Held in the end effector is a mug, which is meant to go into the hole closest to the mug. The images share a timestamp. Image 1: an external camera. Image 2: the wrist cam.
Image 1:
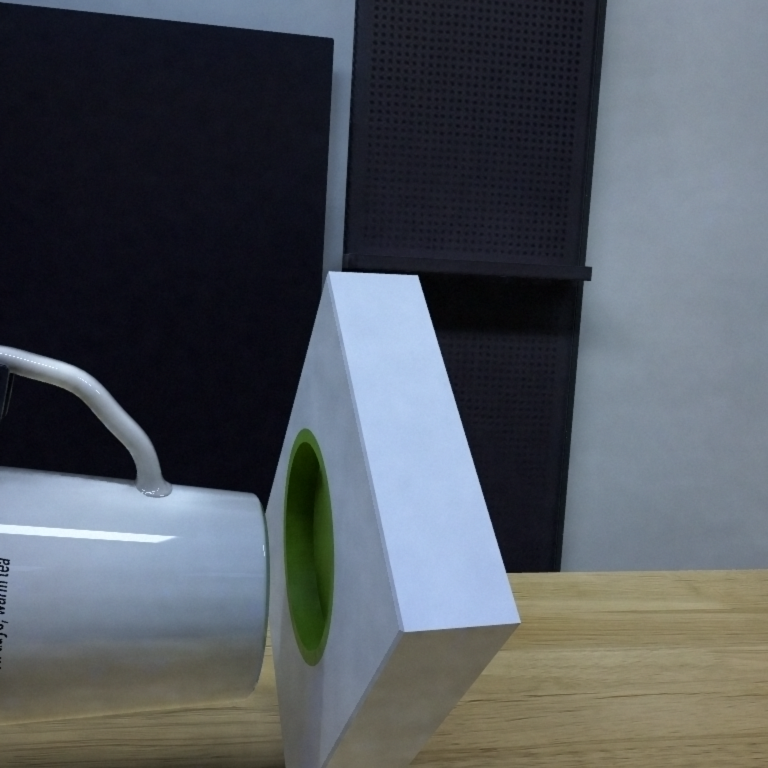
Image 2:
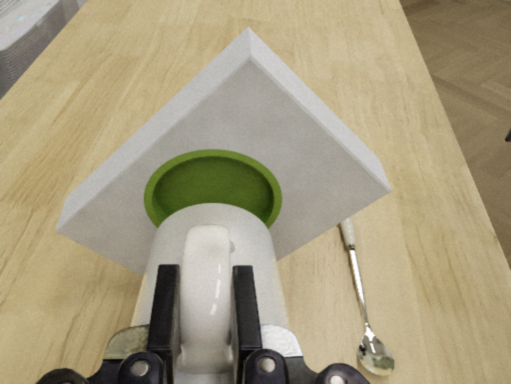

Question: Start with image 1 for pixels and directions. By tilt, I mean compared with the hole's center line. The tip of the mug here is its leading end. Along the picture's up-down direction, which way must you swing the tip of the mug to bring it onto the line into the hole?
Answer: Upward

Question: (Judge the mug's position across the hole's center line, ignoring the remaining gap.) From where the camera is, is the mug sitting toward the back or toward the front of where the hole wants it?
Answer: back

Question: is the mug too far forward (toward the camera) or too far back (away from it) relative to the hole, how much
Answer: too far back, 5.3 mm

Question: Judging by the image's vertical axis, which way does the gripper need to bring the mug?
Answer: Up
